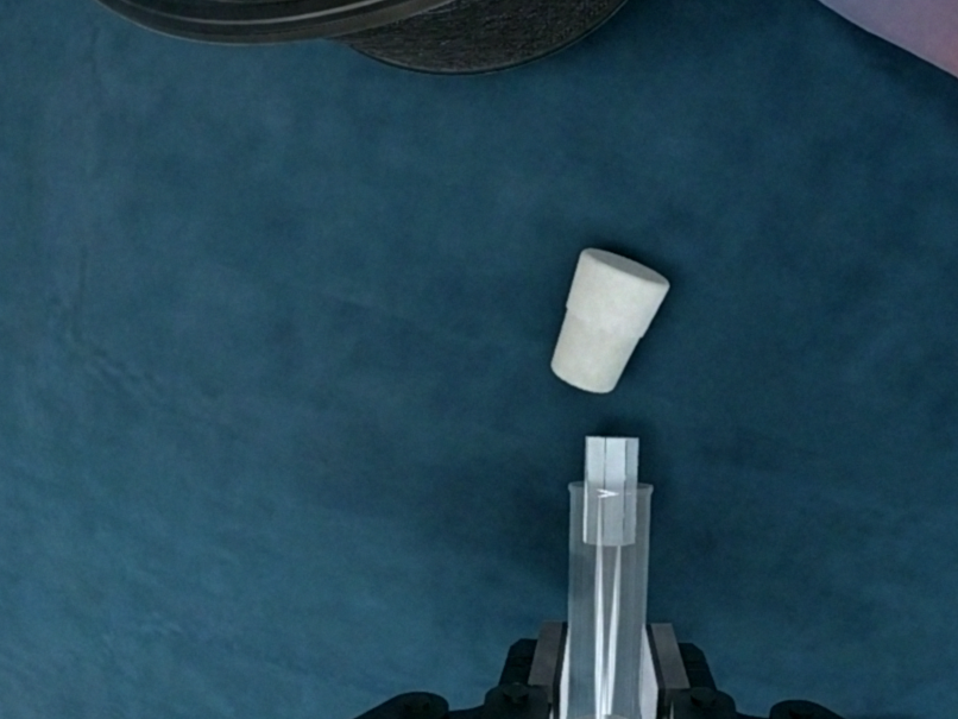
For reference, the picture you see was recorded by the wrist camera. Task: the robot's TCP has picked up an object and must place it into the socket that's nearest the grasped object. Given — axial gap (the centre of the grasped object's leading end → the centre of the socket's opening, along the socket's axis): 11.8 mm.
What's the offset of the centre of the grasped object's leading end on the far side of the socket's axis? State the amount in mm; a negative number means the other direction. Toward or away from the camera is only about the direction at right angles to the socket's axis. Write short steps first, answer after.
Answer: Leading end at (611, 437), socket at (581, 377)
Gap along the axis ≈ 11.8 mm
Pushed straight in, it lands at (631, 392)
Its miss has a component of 4.8 px further from the camera
Scale that way ≈ 1.43 px/mm
Offset = 4.8 / 1.43 = 3.4 mm
So: 3.4

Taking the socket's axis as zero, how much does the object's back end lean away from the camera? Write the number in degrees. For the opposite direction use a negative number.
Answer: -21

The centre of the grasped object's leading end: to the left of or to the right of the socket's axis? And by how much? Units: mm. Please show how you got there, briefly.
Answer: Leading end at (611, 437), socket at (581, 377)
Gap along the axis ≈ 11.8 mm
Pushed straight in, it lands at (631, 392)
Its miss has a component of 51.5 px to the right
Scale that way ≈ 4.49 px/mm
Offset = 51.5 / 4.49 = 11.5 mm
So: 11.5 mm right

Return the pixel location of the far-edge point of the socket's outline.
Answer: (586, 369)

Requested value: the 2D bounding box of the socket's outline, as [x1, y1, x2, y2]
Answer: [554, 364, 608, 391]

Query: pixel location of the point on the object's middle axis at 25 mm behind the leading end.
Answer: (608, 543)

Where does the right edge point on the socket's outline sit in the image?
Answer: (609, 388)

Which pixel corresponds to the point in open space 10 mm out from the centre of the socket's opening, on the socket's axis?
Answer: (566, 416)

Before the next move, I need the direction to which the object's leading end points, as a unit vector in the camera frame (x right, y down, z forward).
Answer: [0.02, -1.00, -0.09]

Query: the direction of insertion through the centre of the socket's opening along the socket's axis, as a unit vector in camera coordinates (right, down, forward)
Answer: [0.35, -0.82, -0.44]

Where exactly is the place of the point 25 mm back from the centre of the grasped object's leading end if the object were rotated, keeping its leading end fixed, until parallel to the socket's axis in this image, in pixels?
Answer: (574, 523)

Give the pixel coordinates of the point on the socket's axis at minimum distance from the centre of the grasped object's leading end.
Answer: (563, 423)
